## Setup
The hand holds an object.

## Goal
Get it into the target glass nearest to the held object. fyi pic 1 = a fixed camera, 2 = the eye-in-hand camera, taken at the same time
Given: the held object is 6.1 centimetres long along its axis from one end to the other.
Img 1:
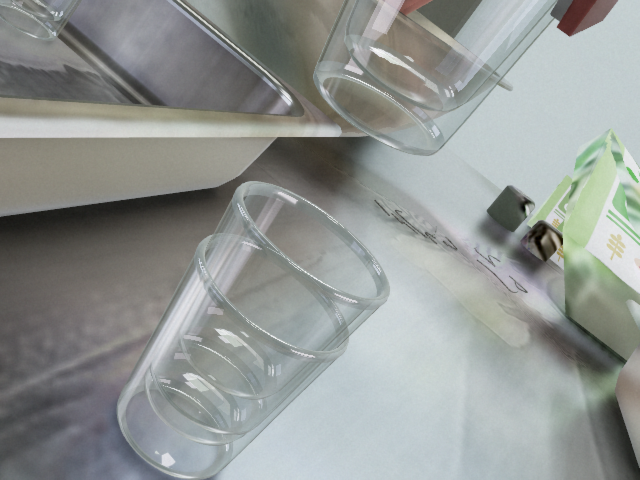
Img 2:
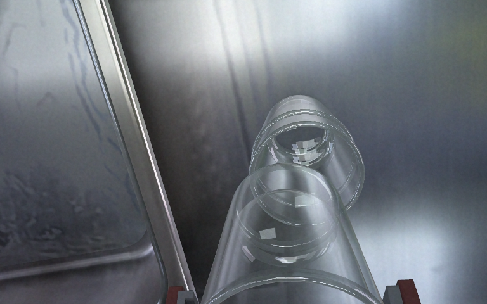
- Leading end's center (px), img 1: (375, 113)
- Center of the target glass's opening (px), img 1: (316, 238)
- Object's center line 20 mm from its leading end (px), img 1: (415, 49)
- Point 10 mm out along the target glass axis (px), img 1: (337, 210)
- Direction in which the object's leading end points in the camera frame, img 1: [-0.47, 0.74, 0.48]
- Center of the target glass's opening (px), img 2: (306, 177)
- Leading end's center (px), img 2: (285, 206)
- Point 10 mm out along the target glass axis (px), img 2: (307, 186)
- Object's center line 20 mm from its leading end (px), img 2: (287, 243)
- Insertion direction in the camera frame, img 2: [0.07, -0.34, 0.94]
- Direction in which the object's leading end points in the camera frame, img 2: [0.06, -0.51, 0.86]
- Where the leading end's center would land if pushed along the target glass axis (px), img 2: (284, 169)
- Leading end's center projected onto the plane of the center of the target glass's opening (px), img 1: (300, 215)

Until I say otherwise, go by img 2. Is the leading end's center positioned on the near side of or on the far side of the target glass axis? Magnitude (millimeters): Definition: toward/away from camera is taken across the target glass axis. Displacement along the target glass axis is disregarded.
4.9 mm to the near side

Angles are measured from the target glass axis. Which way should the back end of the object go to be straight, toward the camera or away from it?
Toward the camera, by 10°.

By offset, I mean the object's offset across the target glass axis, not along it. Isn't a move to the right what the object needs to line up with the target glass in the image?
Yes

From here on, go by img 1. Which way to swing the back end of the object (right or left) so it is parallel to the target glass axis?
Right

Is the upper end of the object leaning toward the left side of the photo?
Yes

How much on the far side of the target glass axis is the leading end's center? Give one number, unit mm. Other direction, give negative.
+7.5
